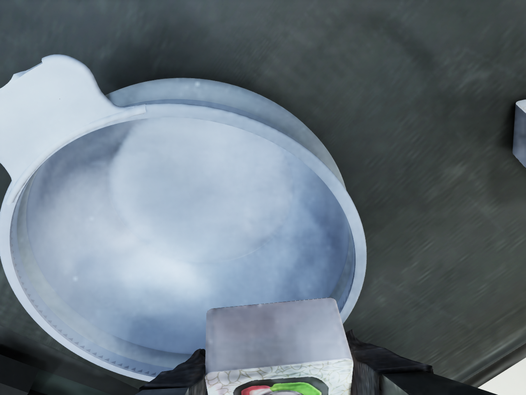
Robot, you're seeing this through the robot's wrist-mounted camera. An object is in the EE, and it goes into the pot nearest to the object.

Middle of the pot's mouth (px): [186, 275]
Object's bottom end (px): [273, 342]
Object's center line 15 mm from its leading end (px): [278, 384]
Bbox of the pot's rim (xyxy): [11, 119, 354, 378]
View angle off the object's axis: 51°
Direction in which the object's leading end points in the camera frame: [-0.08, -0.56, 0.83]
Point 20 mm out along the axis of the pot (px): [177, 322]
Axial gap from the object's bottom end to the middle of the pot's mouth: 18 mm
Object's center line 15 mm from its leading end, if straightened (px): [274, 384]
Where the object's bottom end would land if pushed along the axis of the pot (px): [271, 301]

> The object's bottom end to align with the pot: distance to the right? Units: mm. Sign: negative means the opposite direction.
-30

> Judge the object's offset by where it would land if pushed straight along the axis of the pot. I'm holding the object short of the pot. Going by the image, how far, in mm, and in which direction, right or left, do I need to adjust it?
30 mm, left

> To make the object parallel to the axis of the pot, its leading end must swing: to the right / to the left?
Right

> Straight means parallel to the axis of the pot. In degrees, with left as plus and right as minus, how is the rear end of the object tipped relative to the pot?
-4°

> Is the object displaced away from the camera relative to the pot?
Yes

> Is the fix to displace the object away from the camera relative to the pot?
No

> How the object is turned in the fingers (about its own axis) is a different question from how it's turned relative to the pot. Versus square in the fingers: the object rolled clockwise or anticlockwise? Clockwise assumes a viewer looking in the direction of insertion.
Anticlockwise
